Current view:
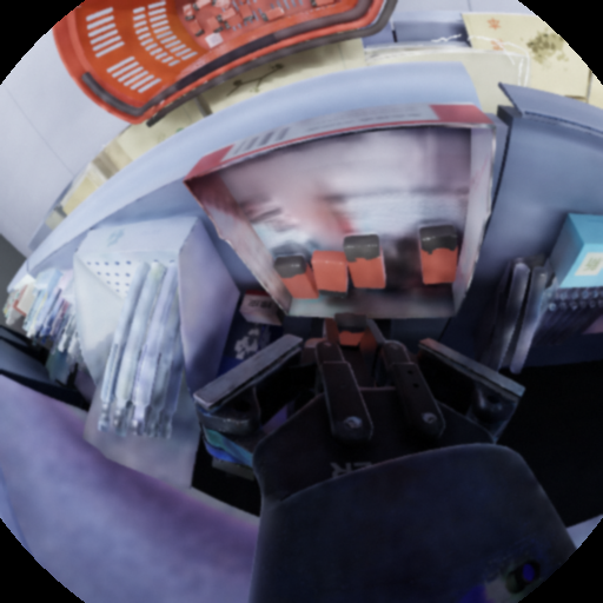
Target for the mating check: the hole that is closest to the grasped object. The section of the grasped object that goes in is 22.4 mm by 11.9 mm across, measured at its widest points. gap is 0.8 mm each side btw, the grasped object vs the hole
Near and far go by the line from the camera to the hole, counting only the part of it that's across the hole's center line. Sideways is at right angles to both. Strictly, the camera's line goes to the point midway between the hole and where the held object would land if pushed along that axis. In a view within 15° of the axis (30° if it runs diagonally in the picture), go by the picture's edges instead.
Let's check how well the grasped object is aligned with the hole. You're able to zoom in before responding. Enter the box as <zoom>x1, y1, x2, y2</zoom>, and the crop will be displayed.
<zoom>290, 280, 410, 400</zoom>
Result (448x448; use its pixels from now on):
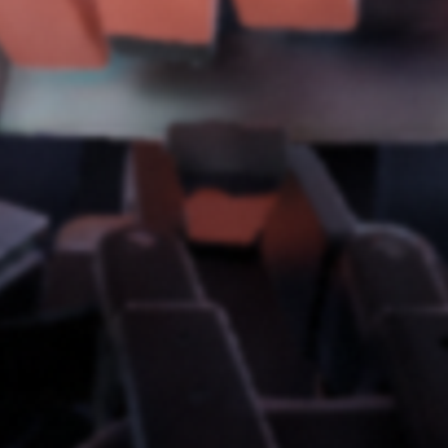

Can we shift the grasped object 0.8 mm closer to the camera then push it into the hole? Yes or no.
No. Swing the grasped object's tail end 13.4 deg left and 16.0 deg farther from the camera, pivoting on its leading end. Roll it 7.4 deg clockwise, as seen from its tail end. Then make that move, and guide it straight in.
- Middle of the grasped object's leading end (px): (199, 216)
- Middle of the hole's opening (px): (207, 232)
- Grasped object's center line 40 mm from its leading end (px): (227, 153)
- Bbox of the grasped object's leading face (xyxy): [146, 189, 252, 245]
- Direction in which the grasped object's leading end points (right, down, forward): [0.04, 0.40, 0.91]
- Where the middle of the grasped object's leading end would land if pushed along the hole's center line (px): (206, 228)
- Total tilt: 20.8 deg
